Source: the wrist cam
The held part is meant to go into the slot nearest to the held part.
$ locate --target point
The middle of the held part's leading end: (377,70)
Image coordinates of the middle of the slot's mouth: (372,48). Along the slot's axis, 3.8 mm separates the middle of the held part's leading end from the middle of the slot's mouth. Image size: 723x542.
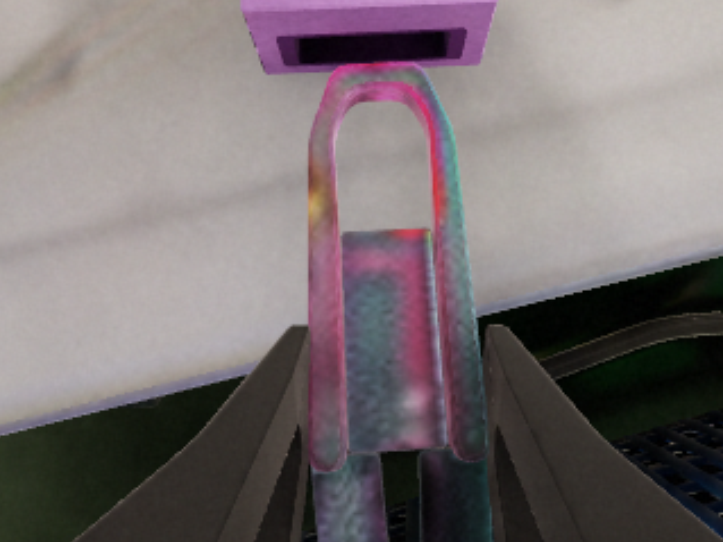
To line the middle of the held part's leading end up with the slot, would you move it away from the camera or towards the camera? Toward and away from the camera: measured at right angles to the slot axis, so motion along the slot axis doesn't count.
Towards
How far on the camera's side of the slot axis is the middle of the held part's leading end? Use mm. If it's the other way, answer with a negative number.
-1.7
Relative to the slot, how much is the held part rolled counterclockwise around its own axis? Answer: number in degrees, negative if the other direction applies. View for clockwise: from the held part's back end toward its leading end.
-1.5
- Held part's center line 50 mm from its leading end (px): (393,345)
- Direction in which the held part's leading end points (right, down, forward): [-0.06, -0.94, 0.32]
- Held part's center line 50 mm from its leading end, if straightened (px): (391,346)
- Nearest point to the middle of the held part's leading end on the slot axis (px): (373,66)
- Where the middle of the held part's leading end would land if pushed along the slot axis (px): (376,52)
